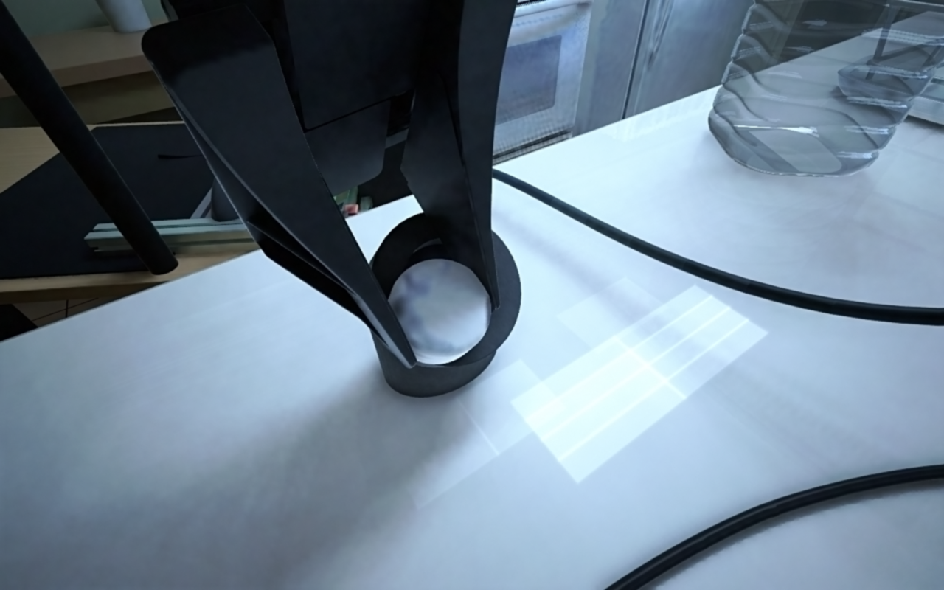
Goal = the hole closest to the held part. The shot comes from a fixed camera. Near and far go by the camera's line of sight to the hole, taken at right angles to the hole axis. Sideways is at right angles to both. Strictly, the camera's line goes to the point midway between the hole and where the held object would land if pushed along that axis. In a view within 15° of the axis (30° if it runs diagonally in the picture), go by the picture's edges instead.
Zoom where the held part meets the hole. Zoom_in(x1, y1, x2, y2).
zoom_in(260, 180, 540, 460)
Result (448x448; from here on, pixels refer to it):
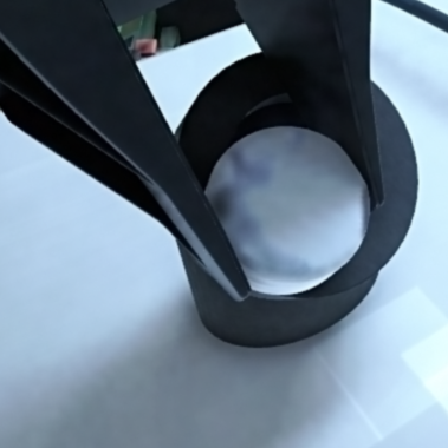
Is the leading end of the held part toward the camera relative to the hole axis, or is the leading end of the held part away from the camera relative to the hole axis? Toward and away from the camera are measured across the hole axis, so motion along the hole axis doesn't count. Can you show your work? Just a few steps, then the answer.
Leading end at [278, 219], hole at [306, 169]
Gap along the axis ≈ 5.6 mm
Pushed straight in, it lands at [272, 221]
Its miss has a component of 54.6 px toward the camera
Scale that way ≈ 3.31 px/mm
Offset = 54.6 / 3.31 = 16.5 mm
Answer: toward
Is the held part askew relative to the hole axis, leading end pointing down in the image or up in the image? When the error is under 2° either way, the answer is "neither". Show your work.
Leading end at [278, 219]
10 mm back along its center line: [285, 208]
If it were straight, that would be at [289, 214]
The difference has a component of 6.9 px up in the image
At about 3.88 px/mm, that's 6.9 / 3.88 = 1.8 mm
Its tail end leans asin(1.8 / 10) = 10° that way, so its leading end points down in the image
Answer: down
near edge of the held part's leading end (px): [209, 255]
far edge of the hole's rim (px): [371, 136]
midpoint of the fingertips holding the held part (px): [317, 247]
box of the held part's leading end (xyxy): [199, 149, 352, 295]
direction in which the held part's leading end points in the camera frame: [-0.27, 0.32, 0.91]
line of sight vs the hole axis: 23°
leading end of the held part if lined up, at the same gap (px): [313, 165]
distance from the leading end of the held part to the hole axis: 18.7 mm
